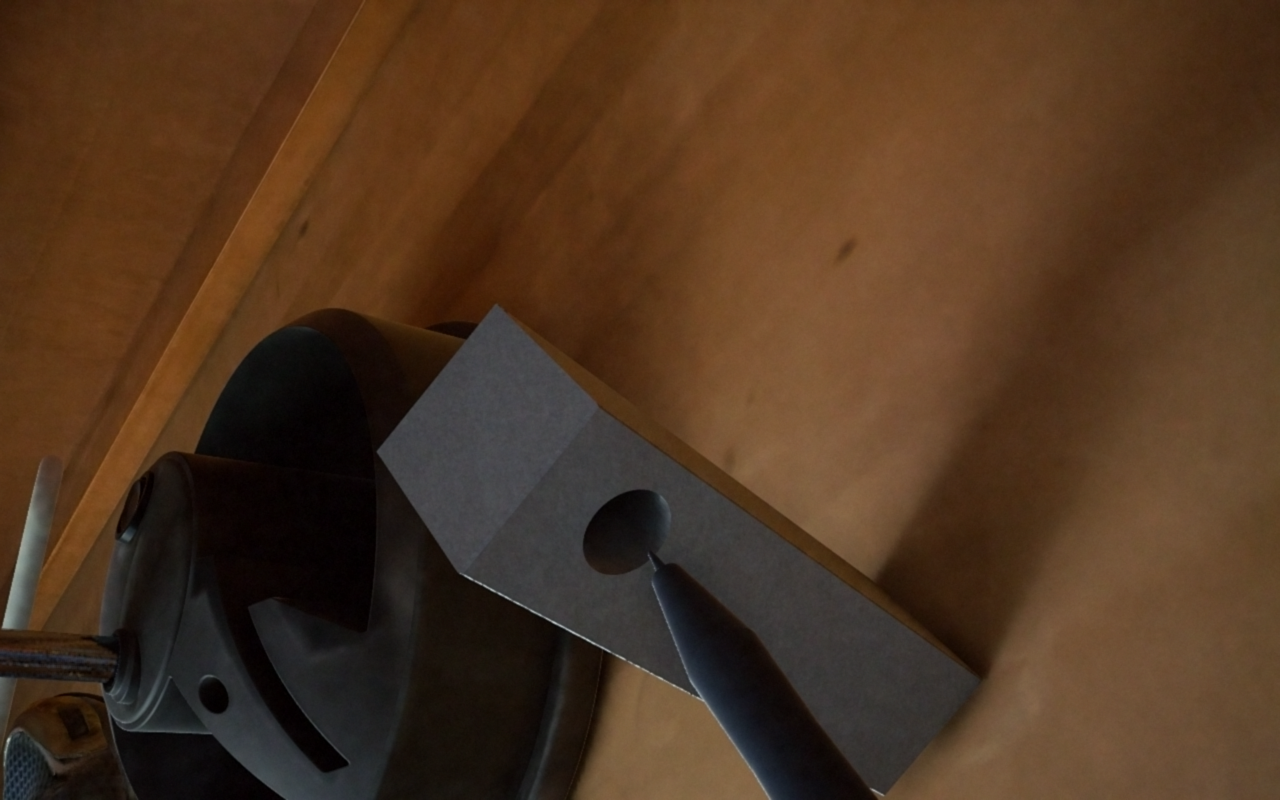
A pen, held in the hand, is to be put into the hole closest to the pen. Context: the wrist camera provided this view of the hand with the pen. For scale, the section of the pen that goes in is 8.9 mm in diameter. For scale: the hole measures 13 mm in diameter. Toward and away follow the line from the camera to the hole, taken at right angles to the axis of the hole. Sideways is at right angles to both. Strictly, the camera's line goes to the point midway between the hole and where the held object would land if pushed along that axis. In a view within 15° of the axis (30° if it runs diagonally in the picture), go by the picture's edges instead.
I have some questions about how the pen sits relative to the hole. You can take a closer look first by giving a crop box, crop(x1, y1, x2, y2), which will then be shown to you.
crop(480, 390, 890, 800)
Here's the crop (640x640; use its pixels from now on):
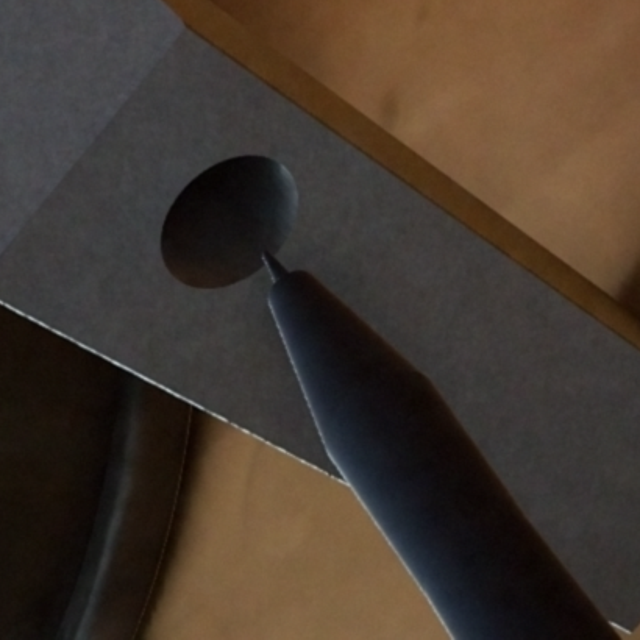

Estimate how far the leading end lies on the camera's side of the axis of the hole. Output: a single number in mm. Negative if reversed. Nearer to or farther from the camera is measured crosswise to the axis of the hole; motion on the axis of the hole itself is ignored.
+5.3

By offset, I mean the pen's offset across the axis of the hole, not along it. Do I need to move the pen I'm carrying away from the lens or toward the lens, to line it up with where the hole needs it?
I need to move it away from the lens.

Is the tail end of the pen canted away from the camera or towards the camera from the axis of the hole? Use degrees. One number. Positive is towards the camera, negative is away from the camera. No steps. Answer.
0

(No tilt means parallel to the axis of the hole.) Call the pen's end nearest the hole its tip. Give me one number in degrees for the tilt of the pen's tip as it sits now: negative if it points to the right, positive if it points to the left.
-5°

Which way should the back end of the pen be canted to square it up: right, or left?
It should be canted right.

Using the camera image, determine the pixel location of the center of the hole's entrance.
(230,222)

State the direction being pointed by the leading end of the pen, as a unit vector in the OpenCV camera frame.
[-0.41, -0.50, 0.76]

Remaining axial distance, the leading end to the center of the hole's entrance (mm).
10.5 mm

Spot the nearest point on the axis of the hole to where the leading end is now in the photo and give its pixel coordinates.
(291,291)

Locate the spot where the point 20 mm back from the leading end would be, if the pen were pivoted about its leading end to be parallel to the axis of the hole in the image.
(401,403)

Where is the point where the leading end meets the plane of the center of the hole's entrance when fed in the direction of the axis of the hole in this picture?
(203,184)
